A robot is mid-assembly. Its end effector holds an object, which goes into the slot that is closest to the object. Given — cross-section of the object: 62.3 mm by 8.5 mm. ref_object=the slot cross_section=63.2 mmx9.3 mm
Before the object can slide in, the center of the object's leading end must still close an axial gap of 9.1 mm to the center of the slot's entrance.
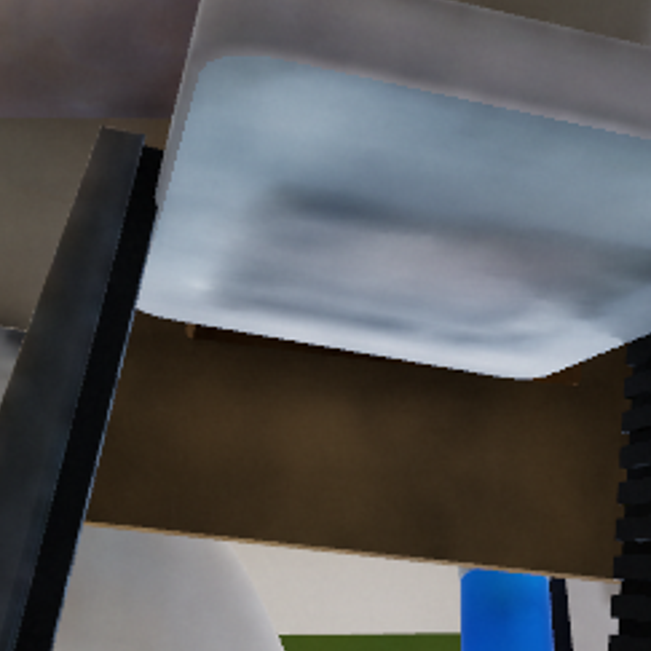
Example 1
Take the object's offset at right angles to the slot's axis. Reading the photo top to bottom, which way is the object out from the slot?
Toward the top

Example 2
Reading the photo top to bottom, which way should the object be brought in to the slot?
Toward the bottom

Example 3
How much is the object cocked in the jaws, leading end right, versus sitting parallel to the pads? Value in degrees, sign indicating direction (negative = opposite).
-1.0

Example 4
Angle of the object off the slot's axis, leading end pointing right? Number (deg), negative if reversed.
-7.3

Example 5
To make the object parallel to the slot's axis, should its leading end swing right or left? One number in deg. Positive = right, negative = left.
+7.3

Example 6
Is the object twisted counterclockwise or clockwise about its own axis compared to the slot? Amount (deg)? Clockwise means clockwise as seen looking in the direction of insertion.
clockwise, 1.8 degrees

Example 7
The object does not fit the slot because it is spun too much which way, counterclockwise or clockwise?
clockwise

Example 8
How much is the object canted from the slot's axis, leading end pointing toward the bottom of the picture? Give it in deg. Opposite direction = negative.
+6.6

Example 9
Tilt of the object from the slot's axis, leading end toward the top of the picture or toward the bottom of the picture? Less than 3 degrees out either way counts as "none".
down

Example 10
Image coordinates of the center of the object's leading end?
(339, 322)

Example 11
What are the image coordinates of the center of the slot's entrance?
(388, 332)

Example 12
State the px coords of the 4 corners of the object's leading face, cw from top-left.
(152, 261), (522, 329), (519, 381), (141, 315)

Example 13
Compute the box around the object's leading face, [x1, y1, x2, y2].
[141, 261, 522, 381]

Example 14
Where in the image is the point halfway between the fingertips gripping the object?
(431, 186)

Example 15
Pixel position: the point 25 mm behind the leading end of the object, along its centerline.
(382, 284)

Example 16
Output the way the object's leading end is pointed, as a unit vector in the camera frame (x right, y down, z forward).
[-0.24, 0.36, 0.90]

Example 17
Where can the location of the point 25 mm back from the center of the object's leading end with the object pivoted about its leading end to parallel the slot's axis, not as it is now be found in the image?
(358, 306)

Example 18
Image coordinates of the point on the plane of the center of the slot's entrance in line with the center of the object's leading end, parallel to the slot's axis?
(334, 327)

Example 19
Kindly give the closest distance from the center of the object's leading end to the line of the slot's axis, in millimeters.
9 mm
